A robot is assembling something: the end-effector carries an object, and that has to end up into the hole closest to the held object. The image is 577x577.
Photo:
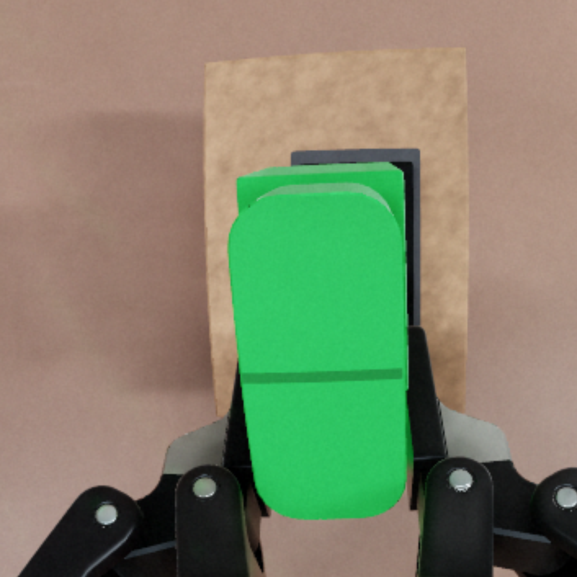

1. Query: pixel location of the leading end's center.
[333, 288]
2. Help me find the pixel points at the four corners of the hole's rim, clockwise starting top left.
[297, 163], [413, 161], [413, 377], [302, 373]
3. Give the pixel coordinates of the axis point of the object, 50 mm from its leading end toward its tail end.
[323, 362]
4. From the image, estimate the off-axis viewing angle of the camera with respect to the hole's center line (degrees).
12.4°
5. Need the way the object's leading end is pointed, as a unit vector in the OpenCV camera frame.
[-0.03, -0.19, 0.98]
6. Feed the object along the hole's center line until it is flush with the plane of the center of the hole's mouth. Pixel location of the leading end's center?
[355, 271]
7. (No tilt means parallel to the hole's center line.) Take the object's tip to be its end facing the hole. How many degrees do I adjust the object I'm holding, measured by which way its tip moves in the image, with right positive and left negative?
9.9°
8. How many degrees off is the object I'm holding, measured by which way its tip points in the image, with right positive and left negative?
-9.9°
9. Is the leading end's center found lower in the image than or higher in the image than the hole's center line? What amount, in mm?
higher, 0.1 mm
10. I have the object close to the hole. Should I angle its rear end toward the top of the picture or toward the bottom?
Top
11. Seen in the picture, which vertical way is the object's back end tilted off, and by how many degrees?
Down, 5.5°
